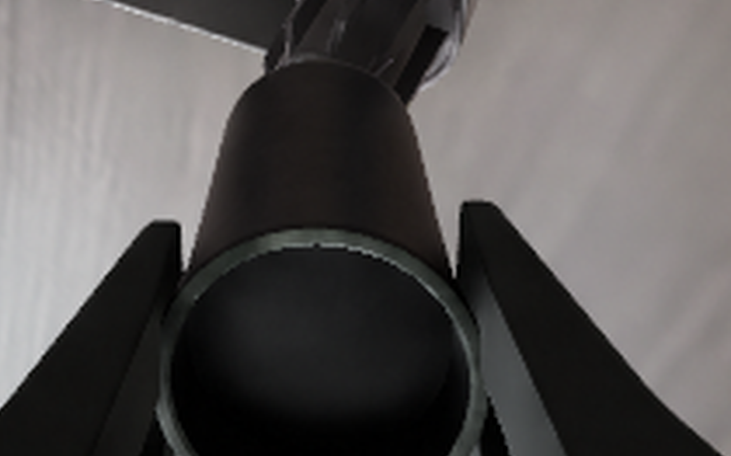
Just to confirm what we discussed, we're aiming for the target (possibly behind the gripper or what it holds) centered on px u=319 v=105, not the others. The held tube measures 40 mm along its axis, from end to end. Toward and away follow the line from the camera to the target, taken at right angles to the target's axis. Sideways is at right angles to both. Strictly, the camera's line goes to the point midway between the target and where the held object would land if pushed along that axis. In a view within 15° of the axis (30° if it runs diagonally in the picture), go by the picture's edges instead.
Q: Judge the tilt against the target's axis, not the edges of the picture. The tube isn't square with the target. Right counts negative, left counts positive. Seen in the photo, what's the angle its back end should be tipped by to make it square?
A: 13°

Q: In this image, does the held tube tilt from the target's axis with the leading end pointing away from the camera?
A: yes

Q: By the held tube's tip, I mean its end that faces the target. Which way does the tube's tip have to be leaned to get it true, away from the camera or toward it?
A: Toward
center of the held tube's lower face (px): (319, 145)
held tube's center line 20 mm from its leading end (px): (319, 244)
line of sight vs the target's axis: 42 degrees
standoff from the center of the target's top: 5.9 mm
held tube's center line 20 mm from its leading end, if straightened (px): (251, 266)
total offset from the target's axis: 2.3 mm
